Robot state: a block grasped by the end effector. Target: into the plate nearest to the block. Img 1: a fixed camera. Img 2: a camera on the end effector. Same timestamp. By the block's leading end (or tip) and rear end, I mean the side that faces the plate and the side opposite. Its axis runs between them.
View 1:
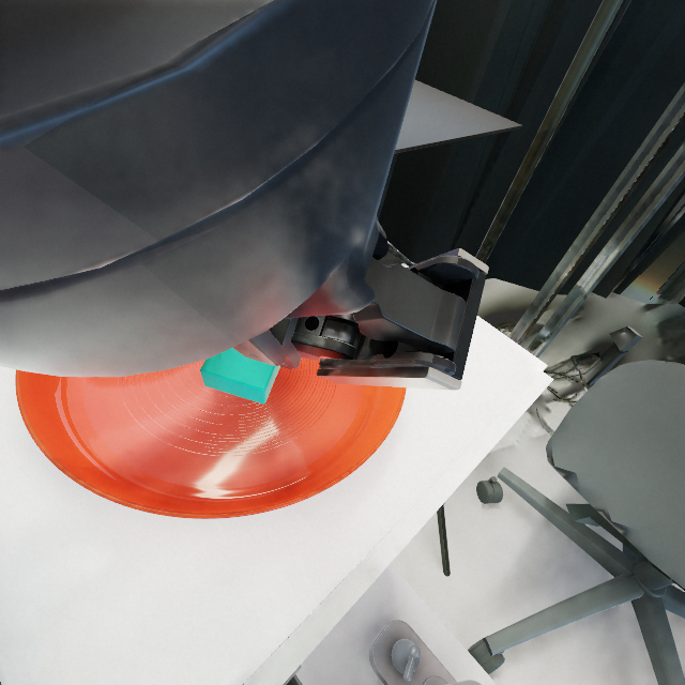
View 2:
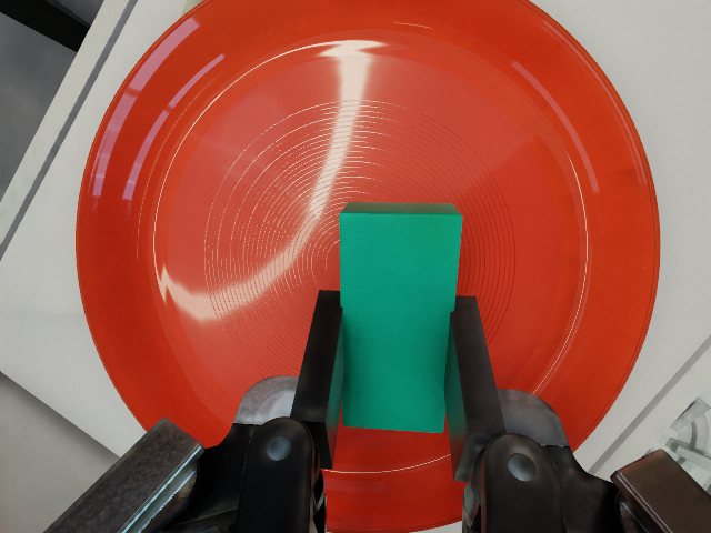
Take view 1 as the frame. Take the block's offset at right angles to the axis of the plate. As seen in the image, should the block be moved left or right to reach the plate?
Left

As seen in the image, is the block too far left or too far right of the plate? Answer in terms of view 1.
Too far right

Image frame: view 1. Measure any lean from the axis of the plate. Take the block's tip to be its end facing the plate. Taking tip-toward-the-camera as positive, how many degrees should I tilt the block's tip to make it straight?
11.9 degrees

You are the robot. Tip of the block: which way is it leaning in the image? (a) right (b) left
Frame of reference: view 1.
a

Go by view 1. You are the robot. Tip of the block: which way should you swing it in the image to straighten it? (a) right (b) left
b

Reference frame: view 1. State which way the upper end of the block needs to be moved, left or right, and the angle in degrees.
Right, 4.4 degrees

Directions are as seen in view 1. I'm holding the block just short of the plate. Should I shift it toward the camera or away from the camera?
I should shift it away from the camera.

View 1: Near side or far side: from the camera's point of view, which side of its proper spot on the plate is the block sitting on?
Near side
